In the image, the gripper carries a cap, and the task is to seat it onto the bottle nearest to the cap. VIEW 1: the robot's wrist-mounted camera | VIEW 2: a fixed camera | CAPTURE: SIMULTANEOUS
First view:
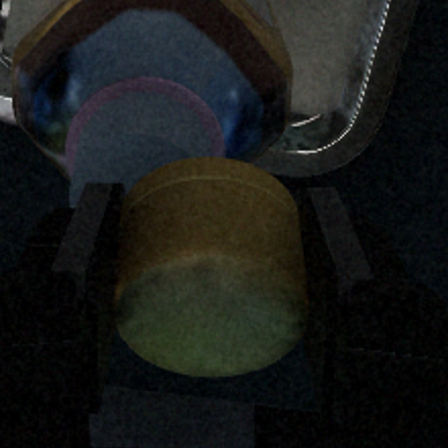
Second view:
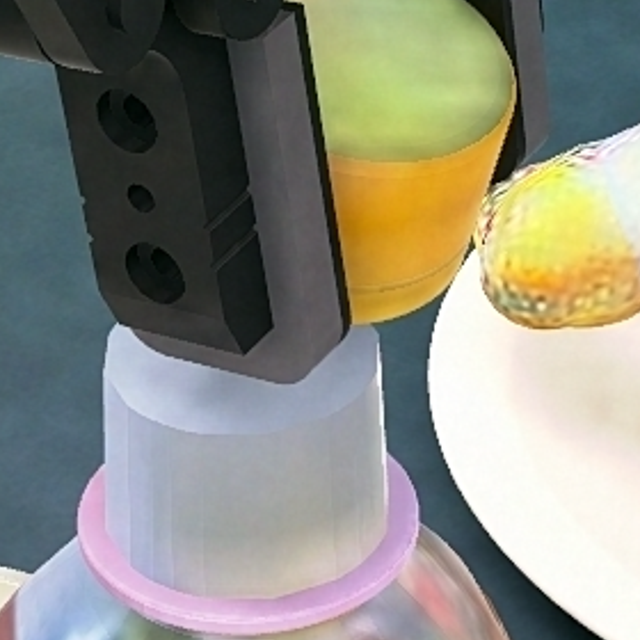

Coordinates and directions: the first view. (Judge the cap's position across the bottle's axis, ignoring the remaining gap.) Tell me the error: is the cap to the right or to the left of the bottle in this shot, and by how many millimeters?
To the right, 13 millimeters
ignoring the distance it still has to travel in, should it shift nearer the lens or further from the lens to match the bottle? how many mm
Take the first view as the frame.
further from the lens, 1 mm
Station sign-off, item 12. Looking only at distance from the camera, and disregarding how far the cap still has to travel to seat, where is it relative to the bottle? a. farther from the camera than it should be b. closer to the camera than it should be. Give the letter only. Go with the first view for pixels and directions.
b
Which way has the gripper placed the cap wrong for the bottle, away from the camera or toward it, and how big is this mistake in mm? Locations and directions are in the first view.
Toward the camera, 1 mm.
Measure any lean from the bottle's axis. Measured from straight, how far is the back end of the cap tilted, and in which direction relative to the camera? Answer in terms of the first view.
17°, away from the camera
